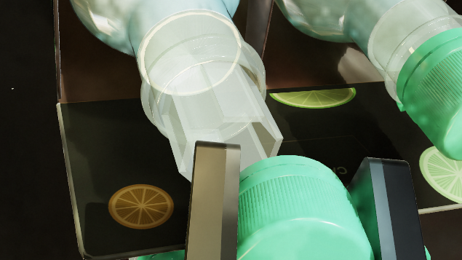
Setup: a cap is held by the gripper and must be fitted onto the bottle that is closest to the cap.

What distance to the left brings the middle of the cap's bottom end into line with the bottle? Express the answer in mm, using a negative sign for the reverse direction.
4.5
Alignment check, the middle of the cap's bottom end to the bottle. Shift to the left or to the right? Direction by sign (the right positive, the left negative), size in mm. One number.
-4.5
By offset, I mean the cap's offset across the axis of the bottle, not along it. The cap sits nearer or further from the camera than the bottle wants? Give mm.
Further, 9.6 mm.
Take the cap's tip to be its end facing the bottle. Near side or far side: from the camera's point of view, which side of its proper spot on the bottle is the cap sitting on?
Far side
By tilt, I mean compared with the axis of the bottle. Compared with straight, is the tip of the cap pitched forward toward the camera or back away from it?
The tip is pitched back away from the camera.
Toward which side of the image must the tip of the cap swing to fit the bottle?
Left
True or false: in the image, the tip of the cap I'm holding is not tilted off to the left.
True
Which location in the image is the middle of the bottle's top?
[232, 155]
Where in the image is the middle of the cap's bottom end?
[283, 212]
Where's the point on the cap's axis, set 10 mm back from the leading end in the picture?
[291, 246]
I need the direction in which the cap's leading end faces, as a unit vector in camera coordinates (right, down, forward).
[-0.11, -0.39, 0.91]
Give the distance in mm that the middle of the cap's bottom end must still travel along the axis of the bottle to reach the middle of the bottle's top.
9.7 mm
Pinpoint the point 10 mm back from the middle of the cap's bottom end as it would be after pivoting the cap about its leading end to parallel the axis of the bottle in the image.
[303, 256]
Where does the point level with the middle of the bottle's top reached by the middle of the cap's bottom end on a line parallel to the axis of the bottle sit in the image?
[266, 174]
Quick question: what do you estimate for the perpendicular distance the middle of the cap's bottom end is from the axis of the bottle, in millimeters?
10.7 mm
